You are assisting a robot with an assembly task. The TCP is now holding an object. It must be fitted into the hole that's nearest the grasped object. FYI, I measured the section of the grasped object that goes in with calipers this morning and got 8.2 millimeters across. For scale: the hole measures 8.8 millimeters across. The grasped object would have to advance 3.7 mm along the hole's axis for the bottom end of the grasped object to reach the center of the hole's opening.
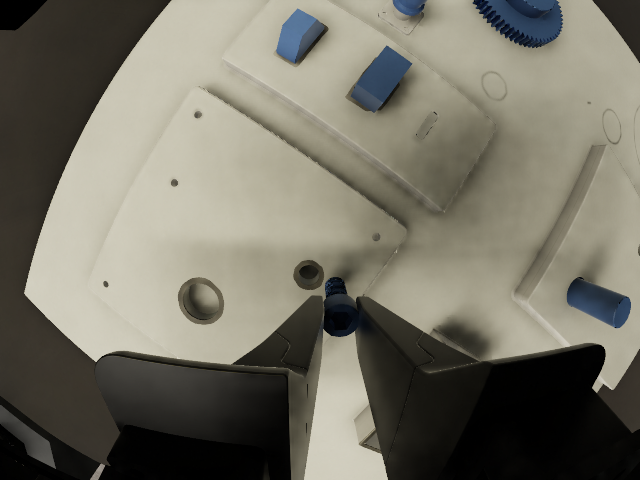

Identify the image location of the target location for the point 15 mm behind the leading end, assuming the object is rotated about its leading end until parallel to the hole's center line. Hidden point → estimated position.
(338,297)

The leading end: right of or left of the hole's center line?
right

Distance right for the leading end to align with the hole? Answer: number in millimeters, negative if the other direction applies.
-9.8

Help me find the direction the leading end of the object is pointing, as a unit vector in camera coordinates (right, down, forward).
[-0.03, -0.28, 0.96]

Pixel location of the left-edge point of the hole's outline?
(298,277)

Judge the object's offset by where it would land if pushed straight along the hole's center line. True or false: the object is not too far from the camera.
False

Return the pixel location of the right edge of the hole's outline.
(319,273)

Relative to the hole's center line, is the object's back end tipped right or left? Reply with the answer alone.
left

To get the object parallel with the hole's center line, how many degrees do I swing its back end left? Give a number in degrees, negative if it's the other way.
-2

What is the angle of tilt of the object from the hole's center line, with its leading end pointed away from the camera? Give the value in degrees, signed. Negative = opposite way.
-8

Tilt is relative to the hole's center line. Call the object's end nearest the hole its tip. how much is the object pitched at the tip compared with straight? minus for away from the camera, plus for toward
+8°

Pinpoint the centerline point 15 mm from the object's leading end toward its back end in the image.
(337,302)

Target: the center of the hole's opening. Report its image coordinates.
(308,275)

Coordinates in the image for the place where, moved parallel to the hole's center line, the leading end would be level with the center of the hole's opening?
(334,282)

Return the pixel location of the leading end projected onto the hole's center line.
(308,277)

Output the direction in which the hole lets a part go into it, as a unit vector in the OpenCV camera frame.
[-0.04, -0.15, 0.99]
